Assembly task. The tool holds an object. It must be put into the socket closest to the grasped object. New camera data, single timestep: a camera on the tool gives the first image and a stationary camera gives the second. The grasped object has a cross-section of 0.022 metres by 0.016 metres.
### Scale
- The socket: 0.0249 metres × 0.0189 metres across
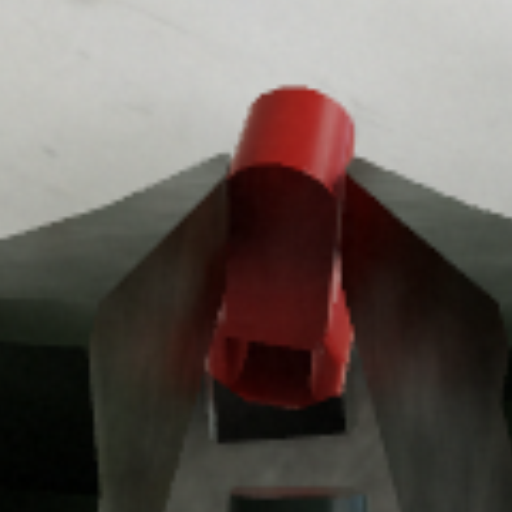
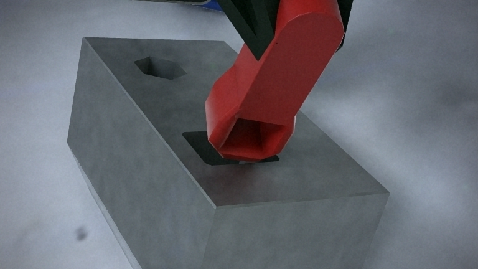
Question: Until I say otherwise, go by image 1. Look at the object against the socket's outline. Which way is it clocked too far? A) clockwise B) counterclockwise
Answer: A
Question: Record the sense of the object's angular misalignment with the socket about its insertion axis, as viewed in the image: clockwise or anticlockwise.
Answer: clockwise
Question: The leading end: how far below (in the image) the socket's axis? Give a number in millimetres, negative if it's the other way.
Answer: -2.0
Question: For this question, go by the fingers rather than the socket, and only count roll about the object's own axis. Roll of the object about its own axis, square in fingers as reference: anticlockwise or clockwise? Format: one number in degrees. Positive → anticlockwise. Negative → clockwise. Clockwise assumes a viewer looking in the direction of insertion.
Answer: -11
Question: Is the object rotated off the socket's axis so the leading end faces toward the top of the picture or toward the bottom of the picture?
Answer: Down
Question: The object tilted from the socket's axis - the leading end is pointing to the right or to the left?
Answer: Left
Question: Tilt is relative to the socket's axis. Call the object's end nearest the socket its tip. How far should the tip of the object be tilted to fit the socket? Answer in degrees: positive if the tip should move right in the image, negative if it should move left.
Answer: +2°
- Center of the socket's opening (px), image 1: [280, 386]
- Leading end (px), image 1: [281, 371]
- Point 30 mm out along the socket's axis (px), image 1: [281, 348]
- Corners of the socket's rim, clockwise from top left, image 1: [204, 339], [347, 328], [358, 432], [210, 444]
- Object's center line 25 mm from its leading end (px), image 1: [285, 281]
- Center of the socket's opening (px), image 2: [230, 146]
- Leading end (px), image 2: [235, 140]
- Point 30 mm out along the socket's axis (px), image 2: [254, 53]
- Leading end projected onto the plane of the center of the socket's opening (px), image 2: [233, 150]
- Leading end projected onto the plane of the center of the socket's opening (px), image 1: [281, 375]
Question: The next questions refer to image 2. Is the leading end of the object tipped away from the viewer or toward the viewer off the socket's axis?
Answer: Away
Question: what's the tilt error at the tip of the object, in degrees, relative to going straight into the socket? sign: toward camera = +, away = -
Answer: -20°
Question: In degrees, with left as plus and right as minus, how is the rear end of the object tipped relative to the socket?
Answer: -10°
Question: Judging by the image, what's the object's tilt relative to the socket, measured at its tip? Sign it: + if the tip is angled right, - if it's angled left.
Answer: -10°
